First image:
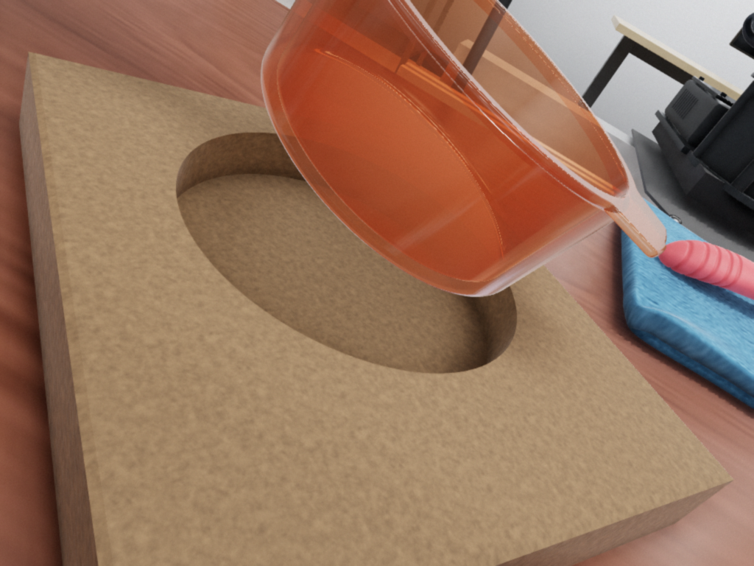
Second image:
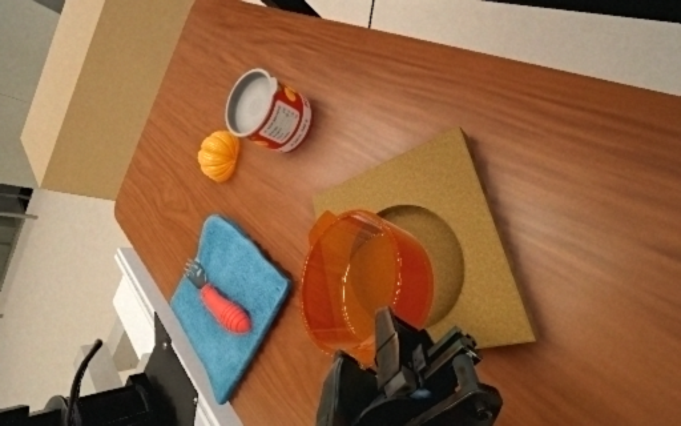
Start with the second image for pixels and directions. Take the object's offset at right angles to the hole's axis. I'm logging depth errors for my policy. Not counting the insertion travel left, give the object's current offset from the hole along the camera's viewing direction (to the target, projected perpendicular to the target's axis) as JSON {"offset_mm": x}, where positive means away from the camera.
{"offset_mm": 7.0}
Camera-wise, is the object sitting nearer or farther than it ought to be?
farther
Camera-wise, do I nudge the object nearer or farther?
nearer
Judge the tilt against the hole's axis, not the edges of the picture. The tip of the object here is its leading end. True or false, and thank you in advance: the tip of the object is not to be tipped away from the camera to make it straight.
False
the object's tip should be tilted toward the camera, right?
no
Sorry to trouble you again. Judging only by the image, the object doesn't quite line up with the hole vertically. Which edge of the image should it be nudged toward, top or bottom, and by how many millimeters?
Top, 14.6 mm
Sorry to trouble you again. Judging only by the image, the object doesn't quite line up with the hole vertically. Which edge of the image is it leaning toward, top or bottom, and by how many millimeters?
Bottom, 14.6 mm
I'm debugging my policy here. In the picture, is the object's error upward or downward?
Downward
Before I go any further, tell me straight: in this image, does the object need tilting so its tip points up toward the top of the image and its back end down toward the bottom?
Yes
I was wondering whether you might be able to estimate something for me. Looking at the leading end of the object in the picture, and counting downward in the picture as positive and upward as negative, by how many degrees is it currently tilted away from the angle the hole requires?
+10°
